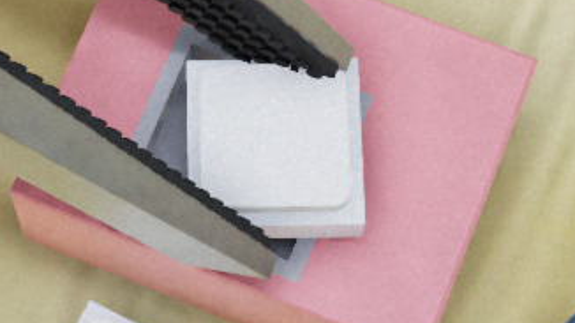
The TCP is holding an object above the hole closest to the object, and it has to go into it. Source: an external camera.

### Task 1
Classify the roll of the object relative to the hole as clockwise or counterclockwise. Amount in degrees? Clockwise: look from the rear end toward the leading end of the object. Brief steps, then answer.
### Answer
Across its leading end, its midline runs from [188, 157] to [358, 154]
Matched to the hole, that would run from [195, 124] to [353, 187]
So it's rolled about 23° counterclockwise
So: Counterclockwise, 23 degrees
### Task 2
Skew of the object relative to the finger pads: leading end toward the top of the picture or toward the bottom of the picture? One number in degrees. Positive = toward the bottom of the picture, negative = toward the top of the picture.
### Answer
1
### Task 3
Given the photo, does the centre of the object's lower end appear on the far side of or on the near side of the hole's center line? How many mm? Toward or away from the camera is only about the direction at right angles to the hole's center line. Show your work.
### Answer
Leading end at [273, 155], hole at [239, 149]
Gap along the axis ≈ 1.7 mm
Pushed straight in, it lands at [273, 158]
Its miss has a component of 6.8 px to the near side
Scale that way ≈ 5.19 px/mm
Offset = 6.8 / 5.19 = 1.3 mm
So: Near side, 1.3 mm
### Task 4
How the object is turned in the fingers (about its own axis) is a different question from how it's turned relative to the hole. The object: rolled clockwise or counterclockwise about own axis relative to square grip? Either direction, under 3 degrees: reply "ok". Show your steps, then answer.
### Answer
Across its leading end, its midline runs from [188, 157] to [358, 154]
Square in the fingers, that would run from [193, 127] to [354, 184]
So it's rolled about 21° counterclockwise
So: Counterclockwise
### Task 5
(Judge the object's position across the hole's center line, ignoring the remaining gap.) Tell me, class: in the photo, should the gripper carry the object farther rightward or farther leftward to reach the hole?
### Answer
It should carry it farther leftward.
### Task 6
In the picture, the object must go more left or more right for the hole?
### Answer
More left
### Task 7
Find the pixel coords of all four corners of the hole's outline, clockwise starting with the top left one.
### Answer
[192, 43], [352, 104], [288, 261], [124, 195]
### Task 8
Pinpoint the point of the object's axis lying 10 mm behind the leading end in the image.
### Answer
[274, 140]
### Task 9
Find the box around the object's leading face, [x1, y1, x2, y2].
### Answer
[187, 73, 362, 240]
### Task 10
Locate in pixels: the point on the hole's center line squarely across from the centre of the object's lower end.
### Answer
[239, 147]
